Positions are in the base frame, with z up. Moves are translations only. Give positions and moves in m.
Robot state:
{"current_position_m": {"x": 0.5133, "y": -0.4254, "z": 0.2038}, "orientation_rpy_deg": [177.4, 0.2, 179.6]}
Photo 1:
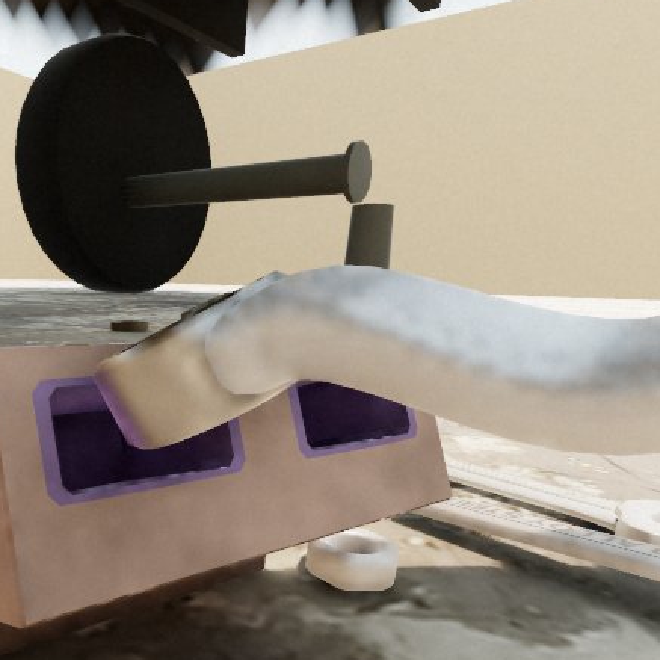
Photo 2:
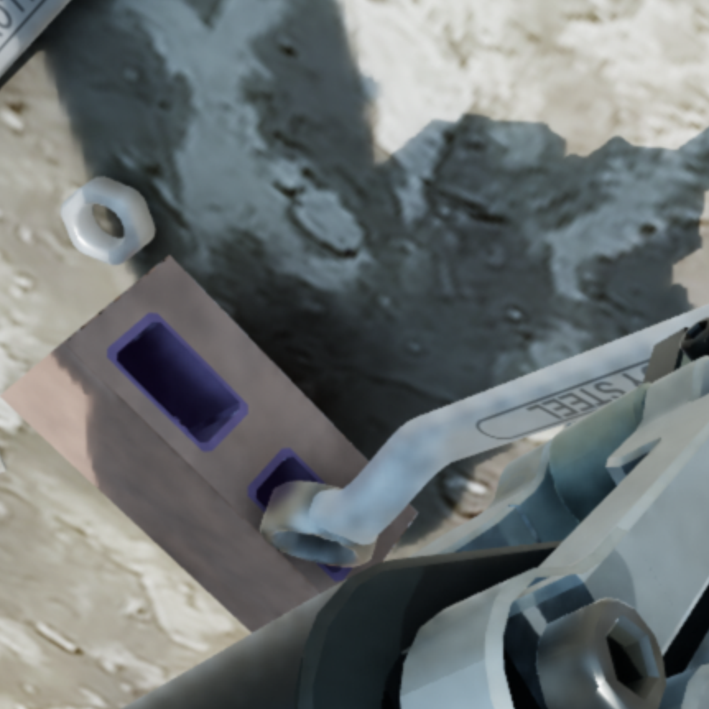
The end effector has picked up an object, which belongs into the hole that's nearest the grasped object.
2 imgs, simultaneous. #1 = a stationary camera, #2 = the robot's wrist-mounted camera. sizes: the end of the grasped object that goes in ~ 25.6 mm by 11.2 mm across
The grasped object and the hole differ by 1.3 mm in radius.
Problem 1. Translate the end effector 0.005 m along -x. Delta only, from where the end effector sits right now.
{"x": -0.0050, "y": 0.0000, "z": 0.0000}
